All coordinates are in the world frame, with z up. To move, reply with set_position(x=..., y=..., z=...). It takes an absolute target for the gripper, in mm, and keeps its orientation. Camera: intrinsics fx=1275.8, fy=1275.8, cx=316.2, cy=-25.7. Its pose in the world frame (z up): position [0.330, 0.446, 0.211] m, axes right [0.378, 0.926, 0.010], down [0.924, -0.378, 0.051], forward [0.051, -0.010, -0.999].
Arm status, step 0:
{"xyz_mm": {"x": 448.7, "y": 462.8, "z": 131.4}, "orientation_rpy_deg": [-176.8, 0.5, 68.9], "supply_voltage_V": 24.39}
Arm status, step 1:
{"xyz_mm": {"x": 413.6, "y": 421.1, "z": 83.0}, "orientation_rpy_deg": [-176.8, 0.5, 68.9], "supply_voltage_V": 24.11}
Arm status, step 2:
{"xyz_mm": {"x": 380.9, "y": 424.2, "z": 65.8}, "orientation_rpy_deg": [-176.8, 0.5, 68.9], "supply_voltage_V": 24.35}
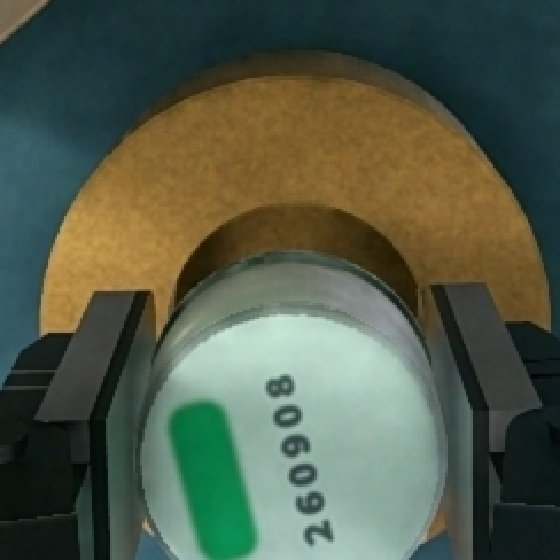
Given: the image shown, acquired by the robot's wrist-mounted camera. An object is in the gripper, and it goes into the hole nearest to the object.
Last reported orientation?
[-176.8, 0.5, 68.9]
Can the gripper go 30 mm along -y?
set_position(x=380.9, y=394.2, z=65.8)
